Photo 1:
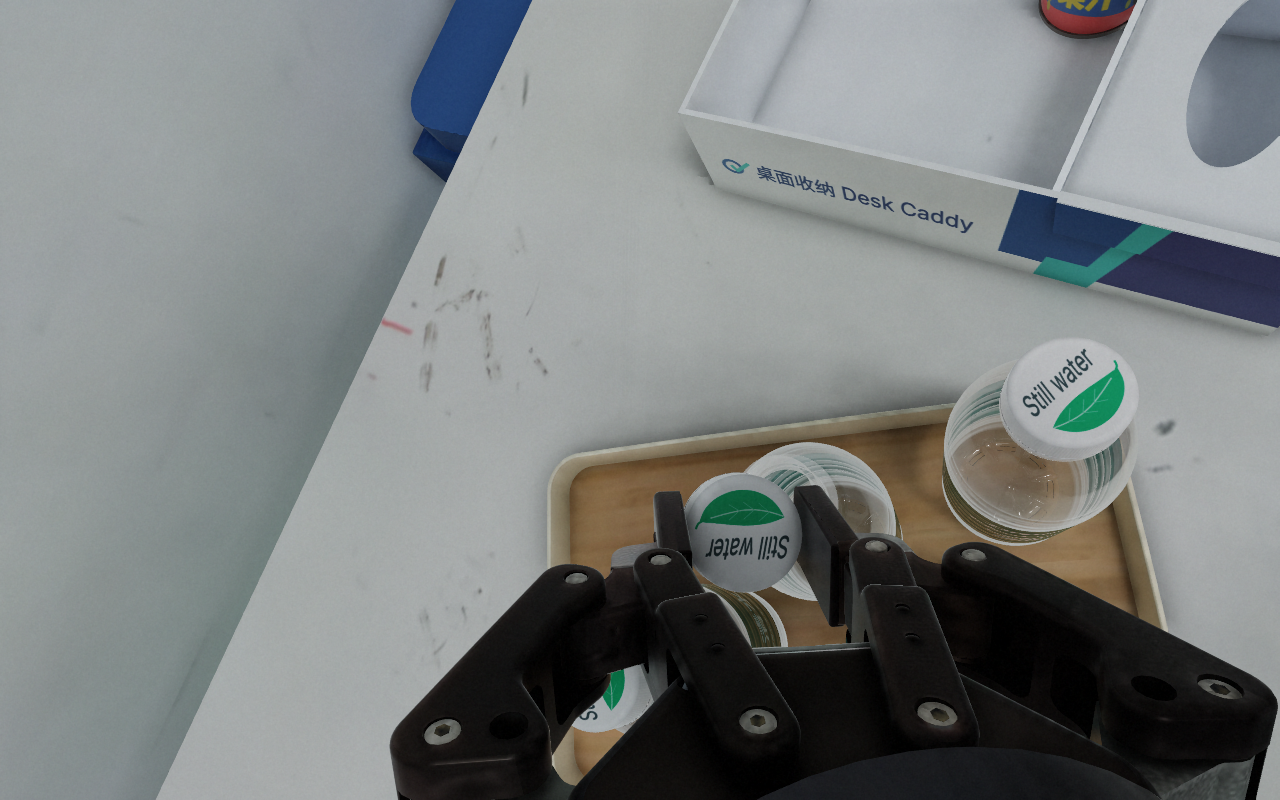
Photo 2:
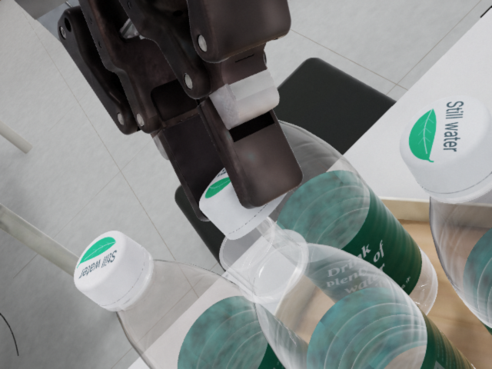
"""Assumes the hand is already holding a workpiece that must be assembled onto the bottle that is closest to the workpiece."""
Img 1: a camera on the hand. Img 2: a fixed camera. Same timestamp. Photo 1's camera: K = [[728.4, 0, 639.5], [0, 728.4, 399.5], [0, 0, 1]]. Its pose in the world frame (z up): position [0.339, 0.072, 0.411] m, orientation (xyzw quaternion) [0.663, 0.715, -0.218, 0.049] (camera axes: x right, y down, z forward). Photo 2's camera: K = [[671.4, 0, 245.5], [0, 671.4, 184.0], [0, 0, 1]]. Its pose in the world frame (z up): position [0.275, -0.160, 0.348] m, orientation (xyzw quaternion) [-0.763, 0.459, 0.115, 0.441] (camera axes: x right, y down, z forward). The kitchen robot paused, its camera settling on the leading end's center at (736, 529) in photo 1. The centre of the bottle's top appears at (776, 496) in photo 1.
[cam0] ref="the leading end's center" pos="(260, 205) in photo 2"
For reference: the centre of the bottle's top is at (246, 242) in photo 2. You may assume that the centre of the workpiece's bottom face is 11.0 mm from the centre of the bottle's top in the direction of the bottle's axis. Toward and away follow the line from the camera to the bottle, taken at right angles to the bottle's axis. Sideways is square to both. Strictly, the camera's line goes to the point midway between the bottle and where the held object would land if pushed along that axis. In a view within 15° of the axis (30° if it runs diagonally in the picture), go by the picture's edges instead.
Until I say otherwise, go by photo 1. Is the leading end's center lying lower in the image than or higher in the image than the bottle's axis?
lower
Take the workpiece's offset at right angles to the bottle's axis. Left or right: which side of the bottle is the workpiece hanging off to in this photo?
left
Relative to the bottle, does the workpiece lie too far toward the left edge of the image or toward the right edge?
It lies too far toward the left edge.
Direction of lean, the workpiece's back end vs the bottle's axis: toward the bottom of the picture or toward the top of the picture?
down
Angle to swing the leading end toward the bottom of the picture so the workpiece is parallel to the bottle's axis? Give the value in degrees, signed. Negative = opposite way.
8
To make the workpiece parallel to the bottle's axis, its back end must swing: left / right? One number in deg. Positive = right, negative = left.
-21
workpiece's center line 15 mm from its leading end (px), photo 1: (744, 532)
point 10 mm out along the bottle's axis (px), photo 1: (769, 491)
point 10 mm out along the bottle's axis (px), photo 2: (230, 228)
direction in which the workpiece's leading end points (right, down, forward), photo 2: [0.70, 0.68, 0.22]
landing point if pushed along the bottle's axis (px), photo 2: (278, 222)
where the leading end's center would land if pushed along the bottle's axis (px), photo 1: (745, 532)
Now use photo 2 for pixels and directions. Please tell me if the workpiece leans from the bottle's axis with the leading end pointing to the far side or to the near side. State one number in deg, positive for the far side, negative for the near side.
-23
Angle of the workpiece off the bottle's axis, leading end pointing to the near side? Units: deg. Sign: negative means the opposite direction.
23
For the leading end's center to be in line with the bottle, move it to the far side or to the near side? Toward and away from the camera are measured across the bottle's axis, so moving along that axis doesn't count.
far side
